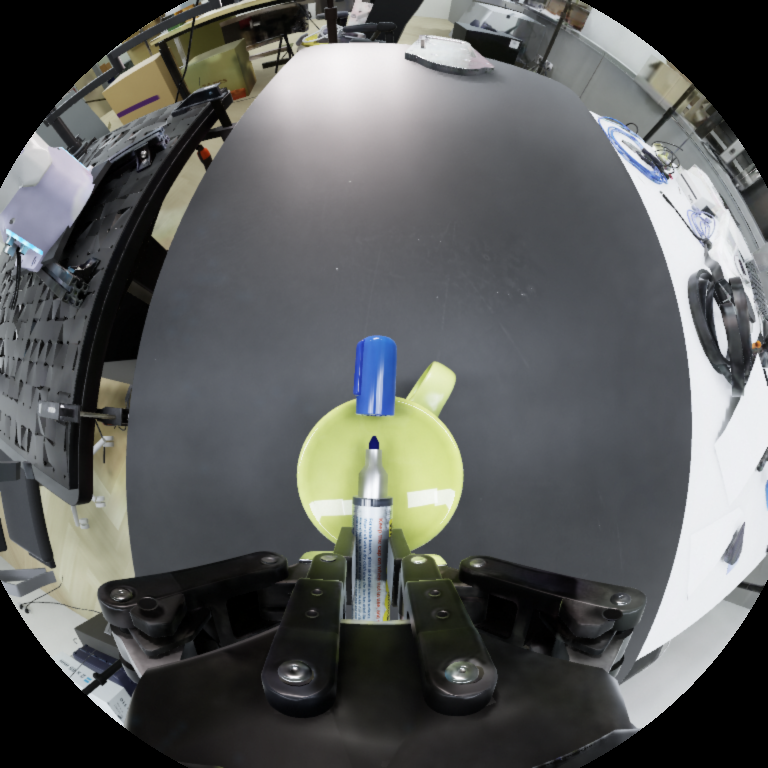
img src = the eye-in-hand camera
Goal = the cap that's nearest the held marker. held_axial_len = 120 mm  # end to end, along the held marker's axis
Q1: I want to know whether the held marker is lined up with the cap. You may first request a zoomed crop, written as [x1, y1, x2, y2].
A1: [330, 400, 440, 510]
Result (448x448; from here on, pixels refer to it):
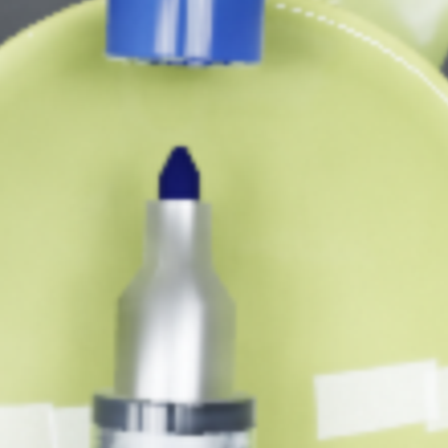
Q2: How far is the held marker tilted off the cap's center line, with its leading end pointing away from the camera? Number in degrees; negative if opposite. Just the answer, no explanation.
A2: 6
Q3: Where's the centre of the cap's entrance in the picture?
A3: (183, 62)
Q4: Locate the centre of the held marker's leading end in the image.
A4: (180, 144)
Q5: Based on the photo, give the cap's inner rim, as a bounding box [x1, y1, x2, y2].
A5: [125, 58, 241, 66]
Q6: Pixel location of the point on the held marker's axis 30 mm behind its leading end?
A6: (173, 417)
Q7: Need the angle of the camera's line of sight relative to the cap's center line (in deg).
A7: 87°
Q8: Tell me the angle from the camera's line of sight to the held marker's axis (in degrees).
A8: 85°
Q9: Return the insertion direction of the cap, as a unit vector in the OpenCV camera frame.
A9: [0.04, -0.99, 0.15]
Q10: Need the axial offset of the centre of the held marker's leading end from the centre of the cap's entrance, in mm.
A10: 9 mm
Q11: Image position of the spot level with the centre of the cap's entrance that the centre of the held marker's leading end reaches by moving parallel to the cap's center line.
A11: (184, 61)
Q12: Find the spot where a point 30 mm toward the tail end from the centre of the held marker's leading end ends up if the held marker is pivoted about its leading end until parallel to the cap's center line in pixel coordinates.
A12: (169, 411)
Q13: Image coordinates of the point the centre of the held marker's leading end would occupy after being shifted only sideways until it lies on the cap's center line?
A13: (179, 144)
